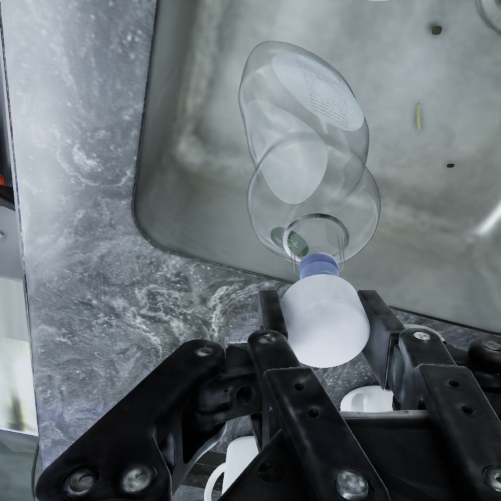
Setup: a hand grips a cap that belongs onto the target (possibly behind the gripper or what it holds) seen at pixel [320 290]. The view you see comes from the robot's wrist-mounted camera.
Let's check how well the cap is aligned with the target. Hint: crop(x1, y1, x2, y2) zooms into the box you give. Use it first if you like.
crop(250, 220, 400, 370)
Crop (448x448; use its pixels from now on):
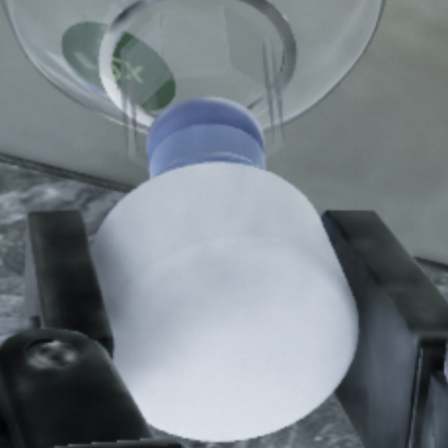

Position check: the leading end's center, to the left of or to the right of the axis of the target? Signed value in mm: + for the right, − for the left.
-1.3

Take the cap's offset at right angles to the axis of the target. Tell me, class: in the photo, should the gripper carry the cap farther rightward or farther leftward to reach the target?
It should carry it farther rightward.

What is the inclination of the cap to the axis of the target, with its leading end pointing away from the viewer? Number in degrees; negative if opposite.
13

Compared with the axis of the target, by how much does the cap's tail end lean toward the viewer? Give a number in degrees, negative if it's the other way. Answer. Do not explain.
13

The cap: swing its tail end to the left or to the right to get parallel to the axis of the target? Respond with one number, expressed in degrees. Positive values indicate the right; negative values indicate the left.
-7

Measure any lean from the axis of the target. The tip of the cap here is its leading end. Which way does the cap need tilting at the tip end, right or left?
Right

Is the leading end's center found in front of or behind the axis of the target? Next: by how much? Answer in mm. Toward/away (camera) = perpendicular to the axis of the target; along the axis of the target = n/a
in front, 3.8 mm

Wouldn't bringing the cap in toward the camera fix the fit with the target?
No
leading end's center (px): (206, 263)
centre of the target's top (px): (211, 212)
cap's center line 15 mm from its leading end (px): (228, 335)
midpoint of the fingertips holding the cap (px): (205, 272)
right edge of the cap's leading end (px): (326, 246)
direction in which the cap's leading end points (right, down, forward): [-0.03, -0.46, 0.89]
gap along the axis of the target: 12.9 mm
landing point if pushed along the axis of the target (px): (200, 194)
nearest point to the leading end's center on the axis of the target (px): (218, 281)
